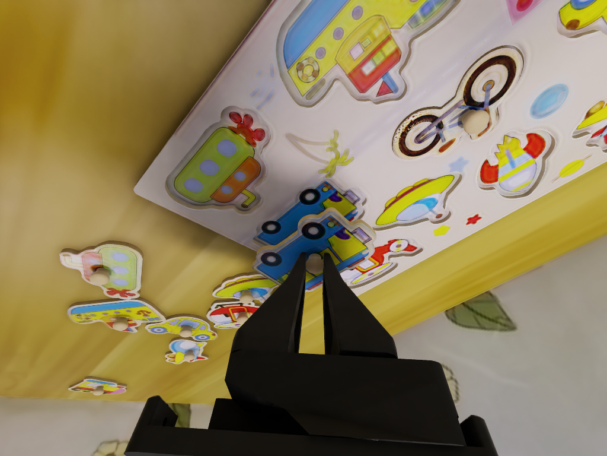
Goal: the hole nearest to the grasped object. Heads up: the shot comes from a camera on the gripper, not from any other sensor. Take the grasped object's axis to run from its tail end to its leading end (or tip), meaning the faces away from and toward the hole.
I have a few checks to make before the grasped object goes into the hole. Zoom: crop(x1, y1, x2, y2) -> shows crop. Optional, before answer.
crop(230, 150, 420, 340)
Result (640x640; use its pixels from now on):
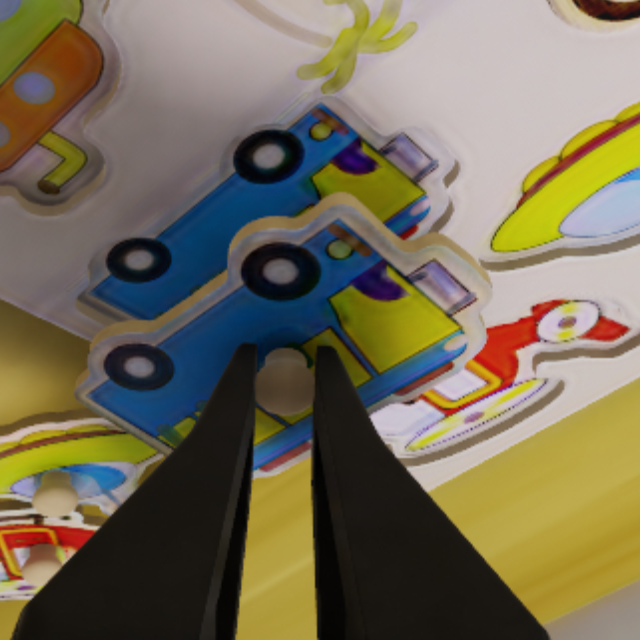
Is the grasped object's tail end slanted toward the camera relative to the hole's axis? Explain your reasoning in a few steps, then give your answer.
Leading end at (283, 345)
10 mm back along its center line: (282, 384)
If it were straight, that would be at (291, 387)
The difference has a component of 3.5 px toward the camera
At about 3.22 px/mm, that's 3.5 / 3.22 = 1.1 mm
Its tail end leans asin(1.1 / 10) = 6° that way, so its leading end points away from the camera
So: yes
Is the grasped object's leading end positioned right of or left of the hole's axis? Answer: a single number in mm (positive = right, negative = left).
-1.8
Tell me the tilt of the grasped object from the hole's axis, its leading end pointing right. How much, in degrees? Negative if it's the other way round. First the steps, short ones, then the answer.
Leading end at (283, 345)
10 mm back along its center line: (282, 384)
If it were straight, that would be at (291, 387)
The difference has a component of 8.2 px left
At about 5.44 px/mm, that's 8.2 / 5.44 = 1.5 mm
Its tail end leans asin(1.5 / 10) = 9° that way, so its leading end points right
So: 9
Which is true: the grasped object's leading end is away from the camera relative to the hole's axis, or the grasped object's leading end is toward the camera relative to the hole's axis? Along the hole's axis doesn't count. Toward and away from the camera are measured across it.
away
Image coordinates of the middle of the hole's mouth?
(272, 247)
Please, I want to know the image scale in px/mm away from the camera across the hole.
3.4
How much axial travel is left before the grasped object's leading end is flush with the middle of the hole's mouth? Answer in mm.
23.5 mm
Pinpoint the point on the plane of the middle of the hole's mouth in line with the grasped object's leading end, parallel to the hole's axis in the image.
(266, 258)
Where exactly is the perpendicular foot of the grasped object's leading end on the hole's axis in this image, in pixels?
(290, 334)
